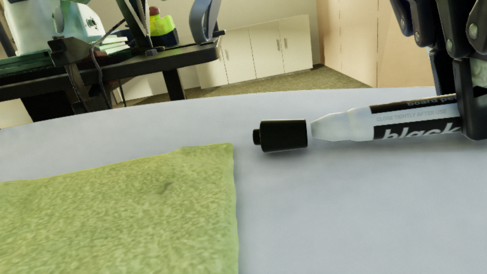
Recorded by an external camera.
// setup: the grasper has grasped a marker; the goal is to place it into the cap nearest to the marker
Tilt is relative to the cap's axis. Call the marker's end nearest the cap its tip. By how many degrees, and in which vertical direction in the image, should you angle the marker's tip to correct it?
2° up
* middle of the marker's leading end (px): [311, 129]
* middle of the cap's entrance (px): [305, 133]
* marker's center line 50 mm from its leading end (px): [419, 117]
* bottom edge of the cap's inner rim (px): [306, 147]
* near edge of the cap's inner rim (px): [305, 133]
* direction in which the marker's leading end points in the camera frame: [-0.95, 0.11, 0.29]
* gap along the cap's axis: 2.8 mm
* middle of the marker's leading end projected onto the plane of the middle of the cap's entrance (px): [305, 130]
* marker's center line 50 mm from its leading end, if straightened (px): [419, 121]
